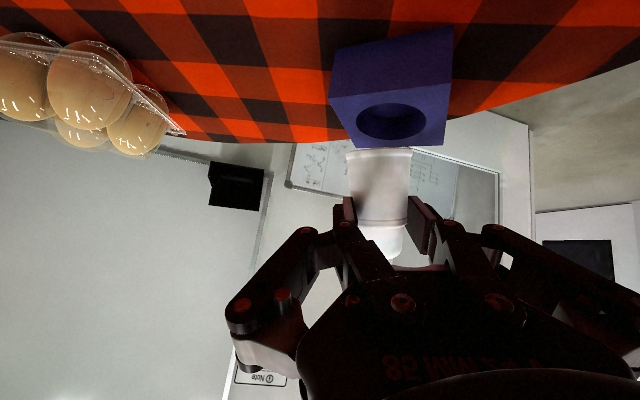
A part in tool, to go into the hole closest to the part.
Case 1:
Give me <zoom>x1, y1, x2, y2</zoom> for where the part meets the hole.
<zoom>330, 90, 530, 290</zoom>
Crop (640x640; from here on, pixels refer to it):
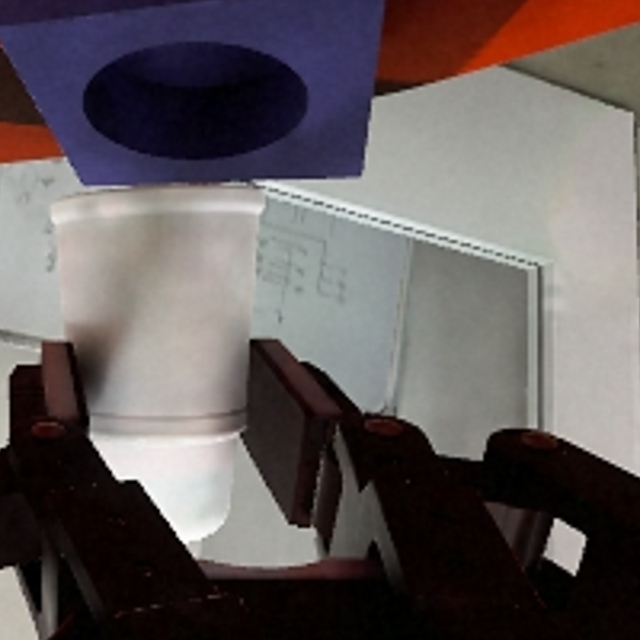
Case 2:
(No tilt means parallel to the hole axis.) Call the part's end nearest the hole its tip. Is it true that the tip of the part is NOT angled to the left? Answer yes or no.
no
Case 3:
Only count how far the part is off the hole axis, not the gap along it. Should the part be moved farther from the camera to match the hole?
No
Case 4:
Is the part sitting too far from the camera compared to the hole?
Yes
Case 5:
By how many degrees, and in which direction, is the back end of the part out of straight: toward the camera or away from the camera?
19°, away from the camera
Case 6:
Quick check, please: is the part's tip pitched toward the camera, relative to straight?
Yes
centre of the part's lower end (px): (153, 197)
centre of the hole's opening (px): (190, 108)
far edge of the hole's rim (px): (183, 159)
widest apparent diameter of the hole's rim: 227 px
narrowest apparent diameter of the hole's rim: 118 px
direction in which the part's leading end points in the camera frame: [-0.03, -1.00, -0.08]
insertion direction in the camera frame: [0.15, -0.96, 0.21]
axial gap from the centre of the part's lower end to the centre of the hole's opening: 19.4 mm
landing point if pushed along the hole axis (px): (163, 113)
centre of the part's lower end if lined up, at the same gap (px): (181, 193)
